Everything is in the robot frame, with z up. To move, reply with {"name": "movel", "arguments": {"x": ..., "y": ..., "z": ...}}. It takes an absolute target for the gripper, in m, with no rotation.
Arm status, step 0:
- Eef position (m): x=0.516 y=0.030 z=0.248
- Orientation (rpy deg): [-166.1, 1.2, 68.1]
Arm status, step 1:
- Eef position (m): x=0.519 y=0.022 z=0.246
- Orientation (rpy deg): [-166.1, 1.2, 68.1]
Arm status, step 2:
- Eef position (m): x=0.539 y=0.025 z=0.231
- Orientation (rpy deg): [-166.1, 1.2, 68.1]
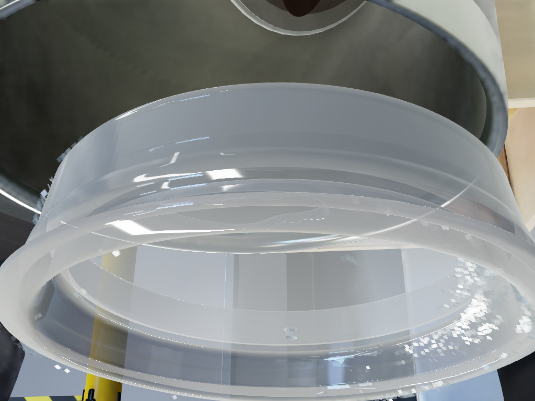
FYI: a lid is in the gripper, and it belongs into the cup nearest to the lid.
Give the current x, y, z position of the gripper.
x=0.539 y=0.025 z=0.231
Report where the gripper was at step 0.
x=0.516 y=0.030 z=0.248
